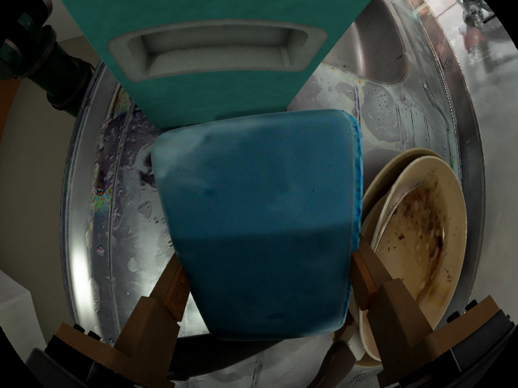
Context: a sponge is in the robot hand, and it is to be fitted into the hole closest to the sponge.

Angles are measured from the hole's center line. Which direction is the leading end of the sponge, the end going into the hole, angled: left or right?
left
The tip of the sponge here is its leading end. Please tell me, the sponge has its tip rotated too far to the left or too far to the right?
Too far to the left.
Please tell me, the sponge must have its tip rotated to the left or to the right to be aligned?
To the right.
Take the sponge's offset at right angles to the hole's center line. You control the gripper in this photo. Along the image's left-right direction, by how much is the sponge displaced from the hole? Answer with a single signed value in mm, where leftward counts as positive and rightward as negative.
-10.4 mm
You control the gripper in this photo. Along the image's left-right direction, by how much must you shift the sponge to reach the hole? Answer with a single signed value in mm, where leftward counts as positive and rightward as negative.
+10.4 mm
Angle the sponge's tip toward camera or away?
away
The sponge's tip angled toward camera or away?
toward
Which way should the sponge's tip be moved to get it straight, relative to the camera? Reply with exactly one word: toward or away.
away
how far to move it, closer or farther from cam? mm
farther, 1.3 mm
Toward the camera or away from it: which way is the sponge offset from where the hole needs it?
Toward
